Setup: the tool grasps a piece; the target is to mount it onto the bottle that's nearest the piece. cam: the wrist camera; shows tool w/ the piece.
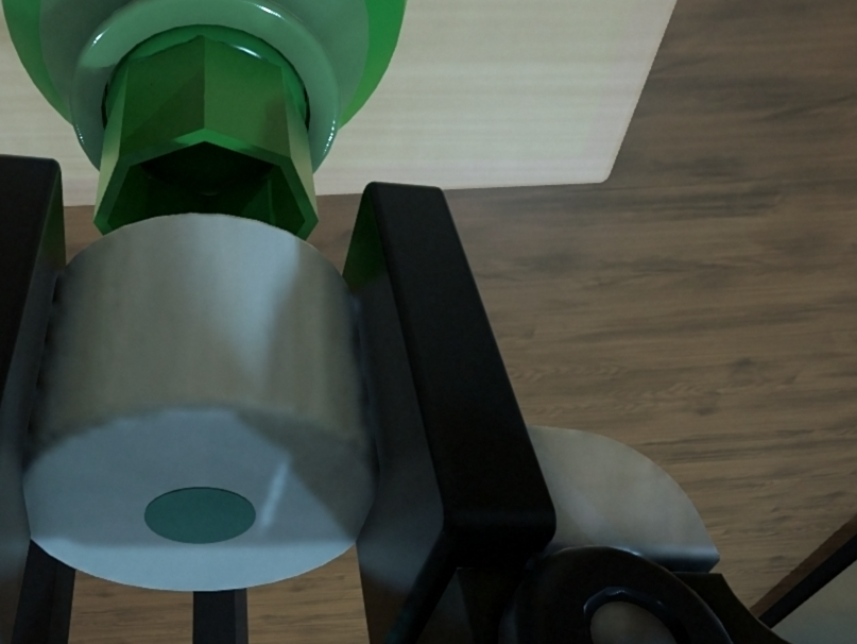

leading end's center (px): (203, 326)
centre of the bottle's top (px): (207, 221)
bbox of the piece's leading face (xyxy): [47, 208, 355, 416]
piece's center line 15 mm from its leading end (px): (201, 457)
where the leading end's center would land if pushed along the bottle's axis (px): (203, 221)
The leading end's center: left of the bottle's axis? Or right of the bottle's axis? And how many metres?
0.0003 m left
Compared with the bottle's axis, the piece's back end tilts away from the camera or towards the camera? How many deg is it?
2 degrees towards
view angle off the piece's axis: 48 degrees
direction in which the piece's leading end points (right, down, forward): [-0.05, -0.74, 0.67]
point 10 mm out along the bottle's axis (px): (207, 288)
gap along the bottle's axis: 0.0152 m
